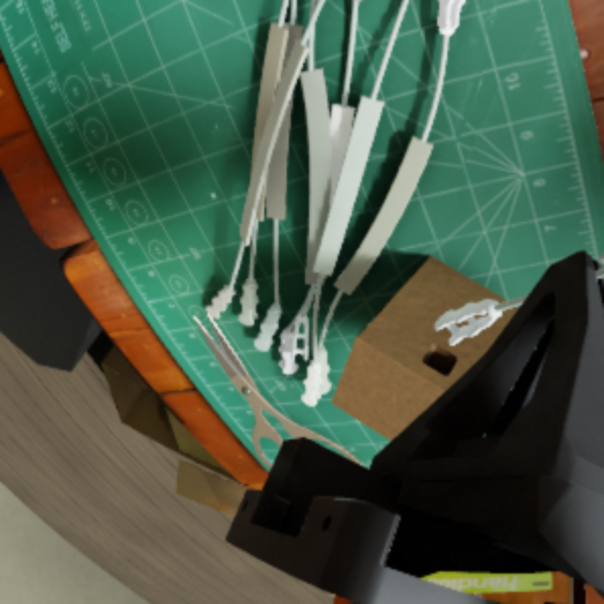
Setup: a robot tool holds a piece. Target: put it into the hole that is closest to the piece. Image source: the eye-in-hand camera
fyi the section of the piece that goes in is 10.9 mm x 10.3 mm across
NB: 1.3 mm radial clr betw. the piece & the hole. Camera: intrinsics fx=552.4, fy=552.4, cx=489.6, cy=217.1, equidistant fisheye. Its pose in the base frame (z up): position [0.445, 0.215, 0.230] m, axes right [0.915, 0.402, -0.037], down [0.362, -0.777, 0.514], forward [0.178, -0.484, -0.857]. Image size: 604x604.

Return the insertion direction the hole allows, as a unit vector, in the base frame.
[0.00, -1.00, 0.00]
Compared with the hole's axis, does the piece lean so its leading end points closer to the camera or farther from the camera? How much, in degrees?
23 degrees farther
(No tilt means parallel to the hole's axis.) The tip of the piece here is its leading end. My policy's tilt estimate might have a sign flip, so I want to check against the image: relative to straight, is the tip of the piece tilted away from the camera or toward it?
The tip is tilted away from the camera.
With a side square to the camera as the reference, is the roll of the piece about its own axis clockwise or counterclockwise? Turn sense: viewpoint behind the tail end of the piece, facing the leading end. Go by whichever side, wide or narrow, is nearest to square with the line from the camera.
Counterclockwise
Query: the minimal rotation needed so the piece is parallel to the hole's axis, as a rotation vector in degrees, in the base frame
[-26, 0, 15]
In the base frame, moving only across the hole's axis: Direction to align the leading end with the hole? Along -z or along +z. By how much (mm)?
8 mm -z
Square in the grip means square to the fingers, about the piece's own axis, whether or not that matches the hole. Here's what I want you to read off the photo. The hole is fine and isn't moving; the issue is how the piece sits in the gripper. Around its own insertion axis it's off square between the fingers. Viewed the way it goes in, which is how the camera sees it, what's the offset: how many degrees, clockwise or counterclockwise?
18 degrees clockwise
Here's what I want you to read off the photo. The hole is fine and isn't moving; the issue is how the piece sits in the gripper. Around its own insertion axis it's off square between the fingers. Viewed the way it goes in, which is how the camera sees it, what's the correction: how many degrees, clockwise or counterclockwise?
18 degrees counterclockwise
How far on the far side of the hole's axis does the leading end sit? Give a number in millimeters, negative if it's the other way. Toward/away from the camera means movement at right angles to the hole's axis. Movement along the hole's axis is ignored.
-9
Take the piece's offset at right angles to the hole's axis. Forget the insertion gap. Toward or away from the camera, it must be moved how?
Away from the camera
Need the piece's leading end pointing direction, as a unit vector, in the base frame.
[-0.25, -0.86, -0.44]
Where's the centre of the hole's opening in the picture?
(440, 359)
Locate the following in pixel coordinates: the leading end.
(446, 329)
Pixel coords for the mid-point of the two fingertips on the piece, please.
(575, 264)
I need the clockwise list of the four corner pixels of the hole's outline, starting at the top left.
(433, 342), (459, 358), (447, 377), (420, 361)
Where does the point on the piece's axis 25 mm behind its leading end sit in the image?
(483, 315)
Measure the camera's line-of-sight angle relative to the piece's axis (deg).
32
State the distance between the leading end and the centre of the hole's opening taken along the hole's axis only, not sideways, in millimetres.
24
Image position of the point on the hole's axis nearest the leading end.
(461, 321)
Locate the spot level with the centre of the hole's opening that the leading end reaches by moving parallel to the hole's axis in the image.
(425, 368)
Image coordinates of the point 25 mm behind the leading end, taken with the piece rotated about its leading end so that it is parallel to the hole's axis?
(472, 281)
